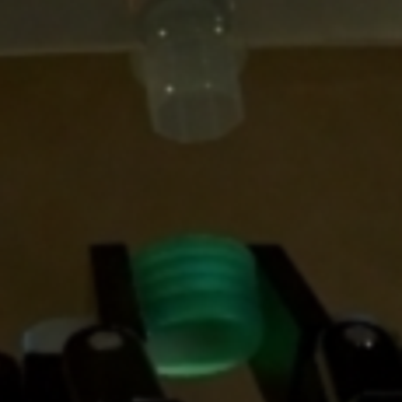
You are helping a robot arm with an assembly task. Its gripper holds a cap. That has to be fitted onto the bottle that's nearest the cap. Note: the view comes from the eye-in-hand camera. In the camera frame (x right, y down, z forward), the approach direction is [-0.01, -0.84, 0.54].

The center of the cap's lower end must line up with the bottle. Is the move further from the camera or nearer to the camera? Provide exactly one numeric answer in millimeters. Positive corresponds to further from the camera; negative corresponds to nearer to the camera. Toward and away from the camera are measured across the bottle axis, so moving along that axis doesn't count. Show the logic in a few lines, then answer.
Leading end at (187, 269), bottle at (197, 114)
Gap along the axis ≈ 34.0 mm
Pushed straight on, it lands at (172, 124)
Its miss has a component of 7.1 px further from the camera
Scale that way ≈ 2.89 px/mm
Offset = 7.1 / 2.89 = 2.5 mm
Final answer: -2.5
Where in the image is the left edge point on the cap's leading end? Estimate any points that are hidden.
(119, 277)
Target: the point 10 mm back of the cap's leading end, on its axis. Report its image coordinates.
(192, 316)
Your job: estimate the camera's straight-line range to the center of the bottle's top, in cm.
18.5 cm
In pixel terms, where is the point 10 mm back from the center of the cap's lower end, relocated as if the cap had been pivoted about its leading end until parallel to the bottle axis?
(192, 317)
